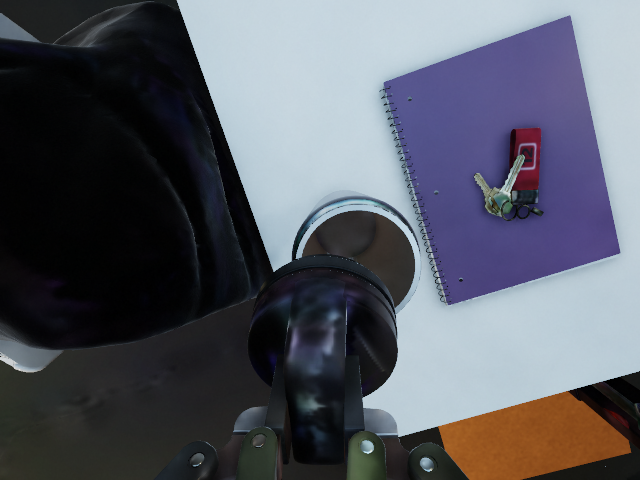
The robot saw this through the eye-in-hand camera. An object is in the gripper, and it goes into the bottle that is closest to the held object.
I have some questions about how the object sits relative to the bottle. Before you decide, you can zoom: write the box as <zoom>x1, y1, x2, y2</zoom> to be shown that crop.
<zoom>90, 50, 470, 430</zoom>
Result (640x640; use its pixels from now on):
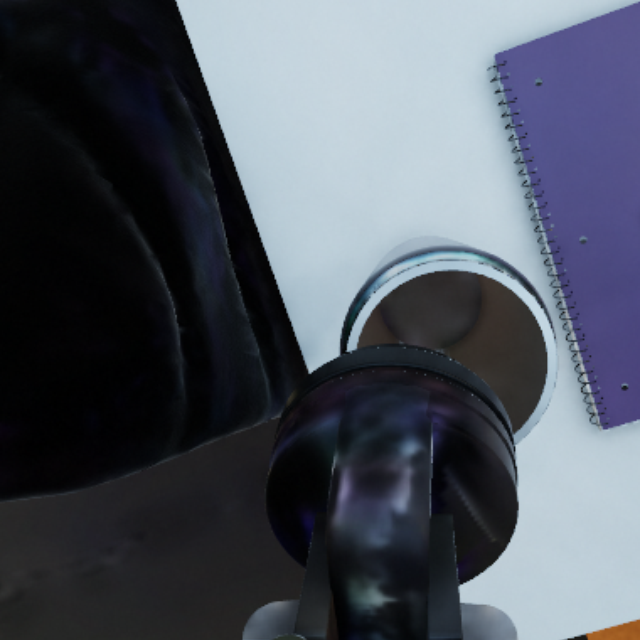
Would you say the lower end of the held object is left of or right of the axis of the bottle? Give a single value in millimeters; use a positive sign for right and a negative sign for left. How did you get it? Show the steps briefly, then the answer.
Leading end at [395, 430], bottle at [450, 366]
Gap along the axis ≈ 16.9 mm
Pushed straight in, it lands at [396, 415]
Its miss has a component of 58.7 px left
Scale that way ≈ 2.73 px/mm
Offset = 58.7 / 2.73 = 21.5 mm
Answer: -21.5
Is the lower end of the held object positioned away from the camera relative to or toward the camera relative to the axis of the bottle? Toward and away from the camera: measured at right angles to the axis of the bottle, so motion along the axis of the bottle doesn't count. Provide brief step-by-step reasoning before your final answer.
Leading end at [395, 430], bottle at [450, 366]
Gap along the axis ≈ 16.9 mm
Pushed straight in, it lands at [396, 415]
Its miss has a component of 43.7 px away from the camera
Scale that way ≈ 2.64 px/mm
Offset = 43.7 / 2.64 = 16.6 mm
Answer: Away
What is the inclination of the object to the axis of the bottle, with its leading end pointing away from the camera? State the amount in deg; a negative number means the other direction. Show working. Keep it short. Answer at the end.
Leading end at [395, 430]
50 mm back along its center line: [387, 549]
If it were straight, that would be at [392, 496]
The difference has a component of 58.4 px away from the camera
At about 3.54 px/mm, that's 58.4 / 3.54 = 16.5 mm
Its back end leans asin(16.5 / 50) = 19° that way, so its leading end points toward the camera
Answer: -19
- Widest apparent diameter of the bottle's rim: 194 px
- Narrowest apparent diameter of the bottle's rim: 187 px
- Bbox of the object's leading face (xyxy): [295, 343, 498, 504]
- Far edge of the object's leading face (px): [407, 504]
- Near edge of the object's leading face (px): [381, 343]
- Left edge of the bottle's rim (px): [354, 375]
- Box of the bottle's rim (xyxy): [354, 270, 546, 457]
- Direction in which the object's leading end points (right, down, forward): [0.06, -0.48, 0.88]
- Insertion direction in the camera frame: [0.03, -0.16, 0.99]
